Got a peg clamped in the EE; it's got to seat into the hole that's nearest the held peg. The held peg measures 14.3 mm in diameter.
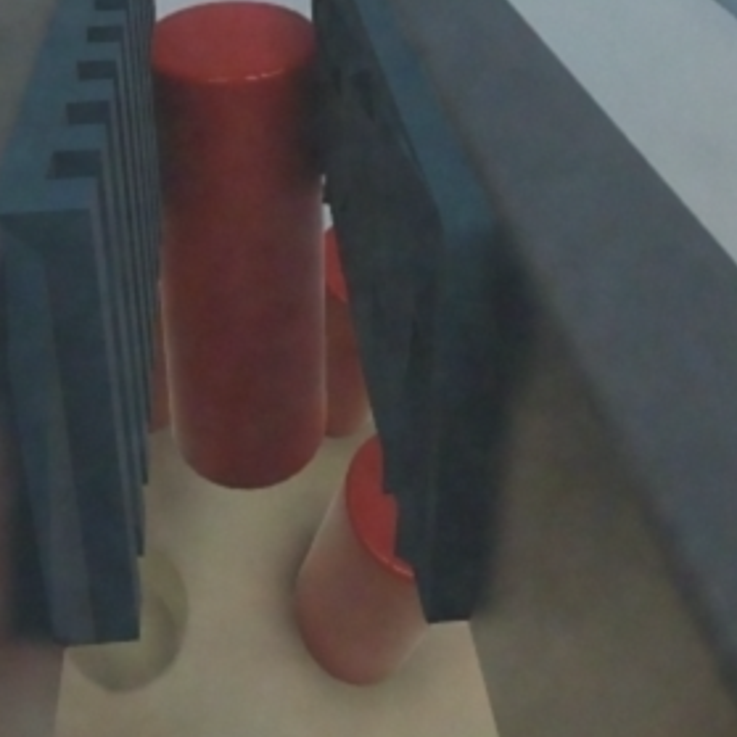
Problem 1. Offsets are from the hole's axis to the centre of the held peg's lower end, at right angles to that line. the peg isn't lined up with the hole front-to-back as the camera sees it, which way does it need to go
forward, toward the camera
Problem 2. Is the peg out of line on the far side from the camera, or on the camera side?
On the far side from the camera, 5.4 mm.
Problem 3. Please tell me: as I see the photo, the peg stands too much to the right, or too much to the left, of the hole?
Too much to the right
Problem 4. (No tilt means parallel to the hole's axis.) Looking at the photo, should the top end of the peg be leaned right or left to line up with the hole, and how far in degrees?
Right, 14°
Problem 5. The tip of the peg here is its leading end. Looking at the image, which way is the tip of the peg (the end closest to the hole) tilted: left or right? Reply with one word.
right
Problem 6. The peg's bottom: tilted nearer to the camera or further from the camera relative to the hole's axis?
nearer
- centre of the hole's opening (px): (126, 610)
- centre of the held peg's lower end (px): (249, 423)
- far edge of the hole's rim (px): (145, 542)
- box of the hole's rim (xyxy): [63, 540, 188, 688]
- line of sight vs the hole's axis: 18°
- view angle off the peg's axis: 42°
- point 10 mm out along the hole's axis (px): (133, 575)
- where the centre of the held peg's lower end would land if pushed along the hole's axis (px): (202, 576)
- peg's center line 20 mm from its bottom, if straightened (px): (286, 302)
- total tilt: 19°
